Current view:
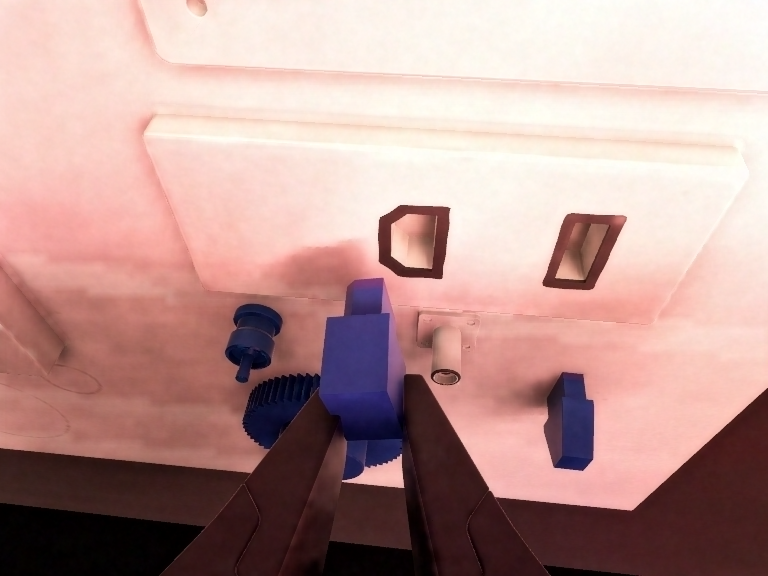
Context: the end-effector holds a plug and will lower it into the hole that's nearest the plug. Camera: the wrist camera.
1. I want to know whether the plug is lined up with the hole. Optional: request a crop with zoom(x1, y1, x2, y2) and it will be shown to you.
zoom(240, 190, 530, 480)
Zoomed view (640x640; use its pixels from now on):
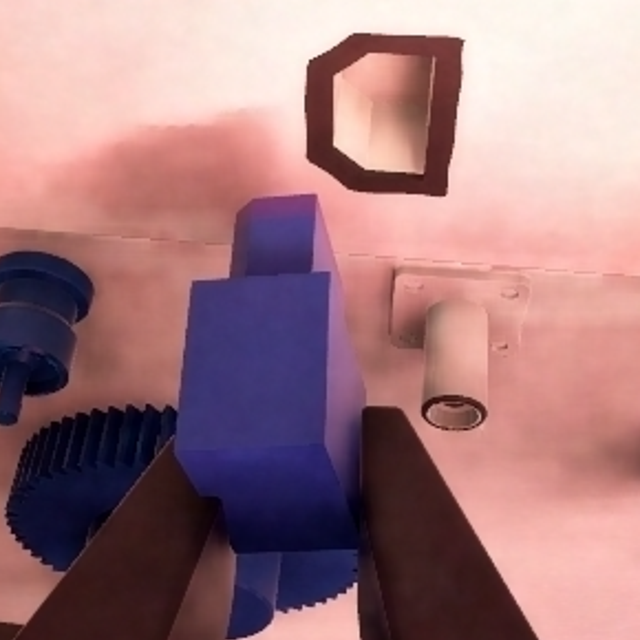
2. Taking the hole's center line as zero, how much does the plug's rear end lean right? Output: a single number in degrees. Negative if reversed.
4
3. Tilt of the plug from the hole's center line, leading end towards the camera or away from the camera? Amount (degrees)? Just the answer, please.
towards, 1°
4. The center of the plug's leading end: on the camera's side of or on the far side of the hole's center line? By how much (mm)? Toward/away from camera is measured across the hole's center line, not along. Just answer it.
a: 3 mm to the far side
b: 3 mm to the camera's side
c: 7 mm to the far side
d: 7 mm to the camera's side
a
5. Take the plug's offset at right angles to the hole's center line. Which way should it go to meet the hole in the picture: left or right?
Right
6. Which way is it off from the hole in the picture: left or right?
Left
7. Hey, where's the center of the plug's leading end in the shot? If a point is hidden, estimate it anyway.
(290, 248)
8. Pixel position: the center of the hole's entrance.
(380, 118)
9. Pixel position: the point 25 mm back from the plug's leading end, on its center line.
(276, 487)
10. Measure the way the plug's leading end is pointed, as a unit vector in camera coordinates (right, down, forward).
[0.03, -0.80, 0.60]
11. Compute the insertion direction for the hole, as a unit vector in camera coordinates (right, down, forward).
[0.10, -0.78, 0.62]
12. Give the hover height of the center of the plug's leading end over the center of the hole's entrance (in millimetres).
15 mm
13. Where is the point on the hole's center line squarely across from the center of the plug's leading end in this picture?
(370, 236)
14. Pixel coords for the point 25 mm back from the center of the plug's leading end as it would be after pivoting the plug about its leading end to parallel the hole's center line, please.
(257, 483)
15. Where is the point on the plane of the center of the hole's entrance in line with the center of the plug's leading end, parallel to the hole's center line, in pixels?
(307, 132)
